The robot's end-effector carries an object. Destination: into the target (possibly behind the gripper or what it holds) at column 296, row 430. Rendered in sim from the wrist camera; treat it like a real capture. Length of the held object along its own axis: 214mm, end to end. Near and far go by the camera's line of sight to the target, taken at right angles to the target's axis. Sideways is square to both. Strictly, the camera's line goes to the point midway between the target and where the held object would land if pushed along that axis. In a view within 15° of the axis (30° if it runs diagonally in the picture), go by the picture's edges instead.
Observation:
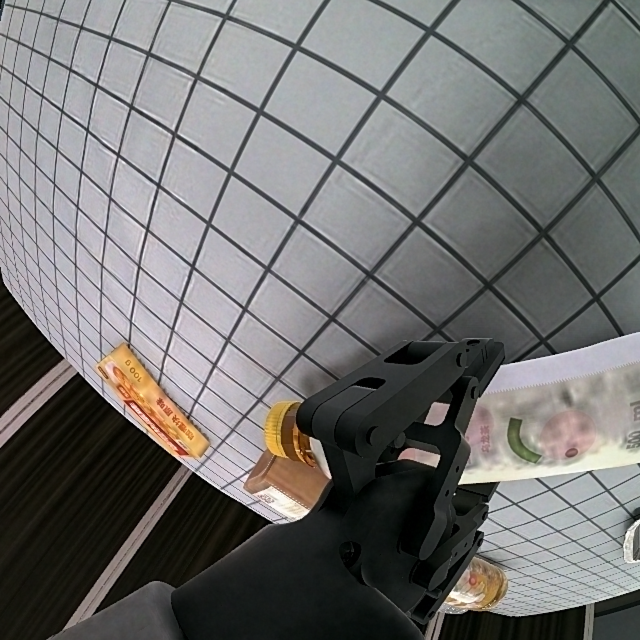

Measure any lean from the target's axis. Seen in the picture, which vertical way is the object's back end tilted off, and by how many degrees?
Up, 5°
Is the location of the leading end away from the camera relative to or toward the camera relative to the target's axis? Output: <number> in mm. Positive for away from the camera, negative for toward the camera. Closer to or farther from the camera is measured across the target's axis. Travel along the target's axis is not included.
-10.9
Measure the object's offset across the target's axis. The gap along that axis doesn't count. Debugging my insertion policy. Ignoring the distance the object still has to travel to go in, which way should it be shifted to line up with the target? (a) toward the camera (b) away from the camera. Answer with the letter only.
b
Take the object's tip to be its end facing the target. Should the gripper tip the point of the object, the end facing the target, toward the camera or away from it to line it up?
Toward the camera
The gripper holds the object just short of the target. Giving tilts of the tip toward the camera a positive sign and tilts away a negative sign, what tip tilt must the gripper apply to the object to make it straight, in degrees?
+4°
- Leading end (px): [296, 434]
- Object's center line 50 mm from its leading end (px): [370, 434]
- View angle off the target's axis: 59 deg
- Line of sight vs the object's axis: 55 deg
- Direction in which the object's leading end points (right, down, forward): [-0.86, 0.17, 0.48]
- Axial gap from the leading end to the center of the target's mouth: 6.7 mm
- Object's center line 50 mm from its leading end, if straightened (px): [371, 442]
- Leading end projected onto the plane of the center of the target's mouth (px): [287, 433]
